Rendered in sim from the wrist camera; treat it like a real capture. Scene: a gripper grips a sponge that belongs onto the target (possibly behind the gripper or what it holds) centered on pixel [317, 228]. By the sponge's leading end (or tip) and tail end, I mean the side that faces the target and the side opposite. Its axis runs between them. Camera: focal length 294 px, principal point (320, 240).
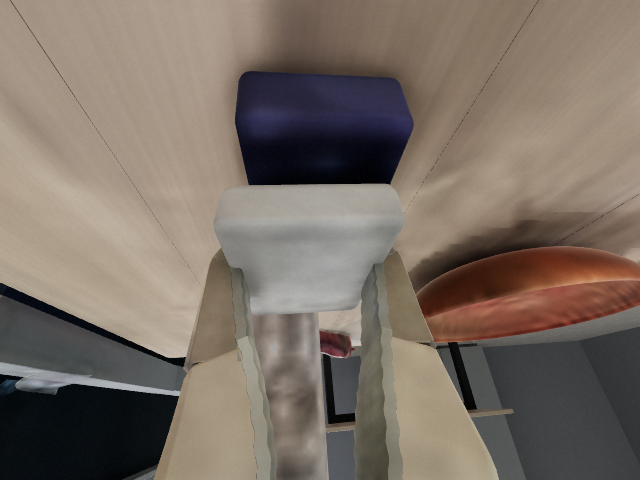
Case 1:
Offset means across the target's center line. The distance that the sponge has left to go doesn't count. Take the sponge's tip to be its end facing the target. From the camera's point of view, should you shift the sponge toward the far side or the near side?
The far side
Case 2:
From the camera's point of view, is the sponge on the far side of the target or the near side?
The near side
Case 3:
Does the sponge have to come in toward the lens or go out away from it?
out
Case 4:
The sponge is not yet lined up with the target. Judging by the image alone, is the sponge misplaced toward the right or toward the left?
Toward the left
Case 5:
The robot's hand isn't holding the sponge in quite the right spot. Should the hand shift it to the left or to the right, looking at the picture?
It should shift it to the right.
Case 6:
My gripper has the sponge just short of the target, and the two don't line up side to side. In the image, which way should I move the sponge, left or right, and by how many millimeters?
Right, 6 mm
